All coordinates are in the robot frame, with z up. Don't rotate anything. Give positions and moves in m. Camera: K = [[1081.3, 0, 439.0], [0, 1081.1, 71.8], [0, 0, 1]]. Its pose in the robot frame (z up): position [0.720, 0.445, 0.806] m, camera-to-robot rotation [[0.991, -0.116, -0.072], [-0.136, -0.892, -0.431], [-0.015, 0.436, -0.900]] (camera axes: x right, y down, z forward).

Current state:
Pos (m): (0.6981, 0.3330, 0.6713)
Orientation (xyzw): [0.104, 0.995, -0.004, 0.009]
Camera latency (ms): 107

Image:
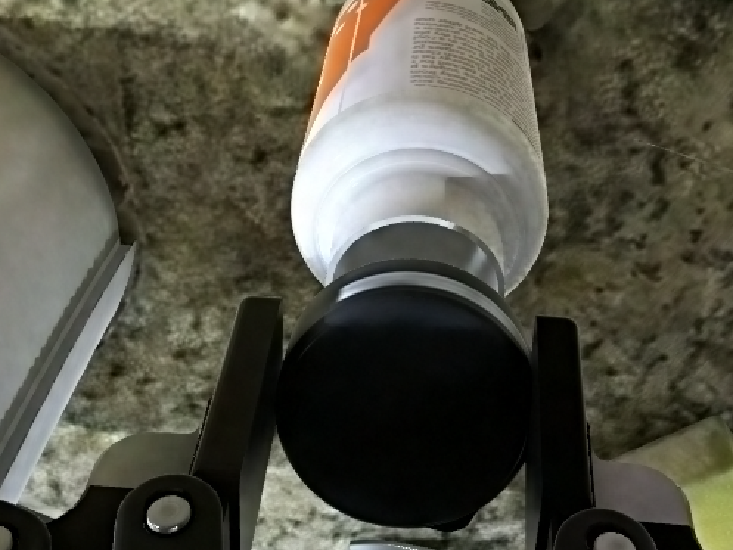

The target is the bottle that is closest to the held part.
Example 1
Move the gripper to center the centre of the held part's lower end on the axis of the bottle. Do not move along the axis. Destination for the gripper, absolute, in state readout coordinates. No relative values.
(0.6990, 0.3365, 0.6713)

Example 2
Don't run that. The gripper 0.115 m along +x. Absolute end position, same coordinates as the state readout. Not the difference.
(0.8131, 0.3330, 0.6713)
